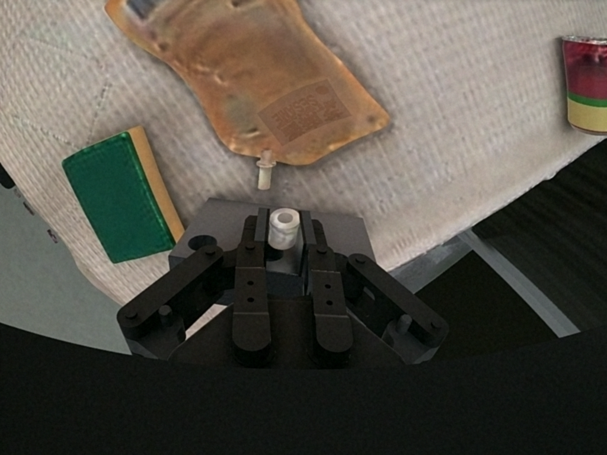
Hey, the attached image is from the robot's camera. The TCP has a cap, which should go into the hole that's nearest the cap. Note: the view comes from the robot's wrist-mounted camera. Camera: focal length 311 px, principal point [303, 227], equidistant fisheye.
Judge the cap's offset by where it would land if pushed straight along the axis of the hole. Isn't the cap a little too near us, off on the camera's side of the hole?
No

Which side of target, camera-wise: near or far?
Far.

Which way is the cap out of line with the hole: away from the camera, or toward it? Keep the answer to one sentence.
It is out of line away from the camera.

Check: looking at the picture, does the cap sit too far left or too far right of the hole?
Too far right

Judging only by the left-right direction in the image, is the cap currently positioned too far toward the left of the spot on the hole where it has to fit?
No

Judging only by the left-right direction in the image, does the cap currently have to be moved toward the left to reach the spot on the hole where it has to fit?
Yes

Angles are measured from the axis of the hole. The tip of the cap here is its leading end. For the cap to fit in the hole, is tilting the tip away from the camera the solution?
No
